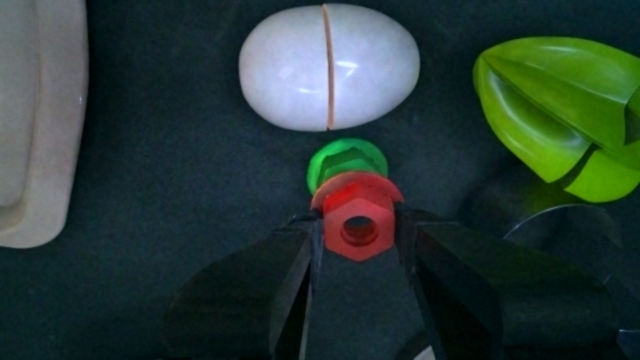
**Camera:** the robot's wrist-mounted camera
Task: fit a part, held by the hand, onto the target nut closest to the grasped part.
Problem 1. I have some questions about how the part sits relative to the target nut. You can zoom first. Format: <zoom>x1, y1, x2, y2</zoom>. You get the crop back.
<zoom>270, 150, 410, 290</zoom>
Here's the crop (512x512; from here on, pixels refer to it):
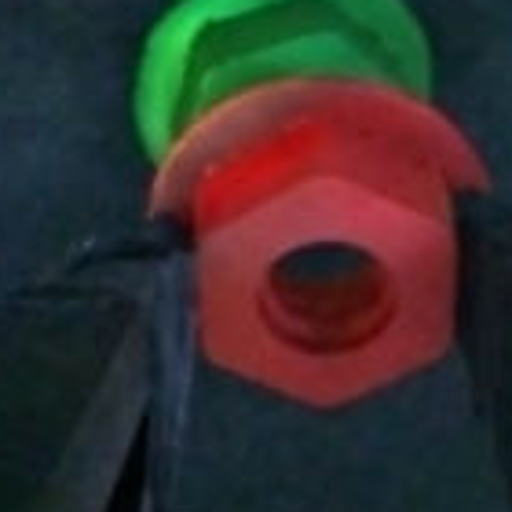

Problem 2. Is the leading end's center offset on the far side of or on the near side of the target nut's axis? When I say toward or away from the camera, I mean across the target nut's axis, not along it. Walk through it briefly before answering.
Leading end at (319, 220), target nut at (299, 146)
Gap along the axis ≈ 12.0 mm
Pushed straight on, it lands at (300, 161)
Its miss has a component of 14.3 px to the far side
Scale that way ≈ 8.0 px/mm
Offset = 14.3 / 8.0 = 1.8 mm
So: Far side

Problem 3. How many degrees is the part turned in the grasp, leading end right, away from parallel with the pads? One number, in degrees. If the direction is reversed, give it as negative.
1

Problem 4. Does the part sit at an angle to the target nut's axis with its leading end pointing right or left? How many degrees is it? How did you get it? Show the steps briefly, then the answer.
Leading end at (319, 220)
10 mm back along its center line: (324, 279)
If it were straight, that would be at (337, 276)
The difference has a component of 12.7 px left
At about 10.57 px/mm, that's 12.7 / 10.57 = 1.2 mm
Its rear end leans asin(1.2 / 10) = 7° that way, so its leading end points right
So: 7° right
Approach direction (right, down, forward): [-0.09, -0.47, 0.88]
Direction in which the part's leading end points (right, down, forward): [0.02, -0.50, 0.87]
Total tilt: 7°
